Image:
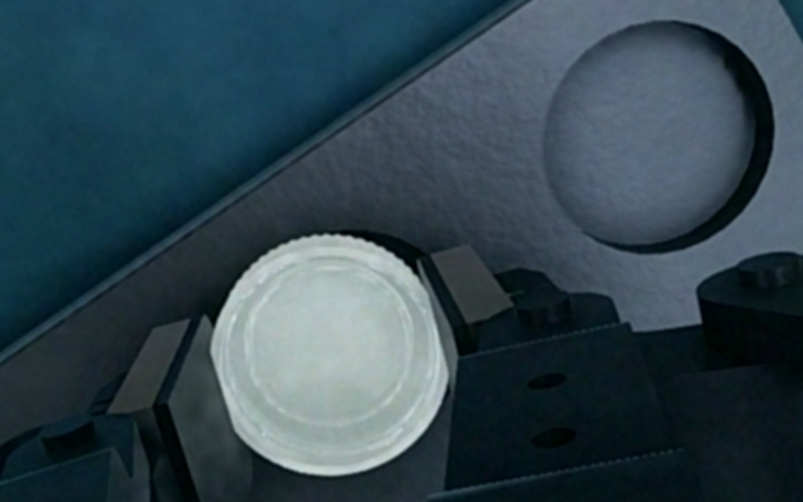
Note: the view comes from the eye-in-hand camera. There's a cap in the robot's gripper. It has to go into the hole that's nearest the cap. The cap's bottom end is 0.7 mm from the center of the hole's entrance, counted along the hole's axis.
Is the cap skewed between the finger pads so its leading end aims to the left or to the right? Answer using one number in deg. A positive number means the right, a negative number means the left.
0
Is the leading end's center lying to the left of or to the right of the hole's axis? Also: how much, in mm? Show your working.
Leading end at (329, 339), hole at (353, 340)
Gap along the axis ≈ 0.7 mm
Pushed straight in, it lands at (328, 338)
Its miss has a component of 24.8 px to the left
Scale that way ≈ 7.47 px/mm
Offset = 24.8 / 7.47 = 3.3 mm
Answer: left, 3.3 mm
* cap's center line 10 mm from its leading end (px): (329, 361)
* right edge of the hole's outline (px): (466, 332)
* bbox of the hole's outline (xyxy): [242, 230, 465, 444]
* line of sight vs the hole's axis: 16 deg
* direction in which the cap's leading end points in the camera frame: [-0.01, -0.24, 0.97]
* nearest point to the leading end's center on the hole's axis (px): (354, 341)
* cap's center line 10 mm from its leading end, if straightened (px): (329, 362)
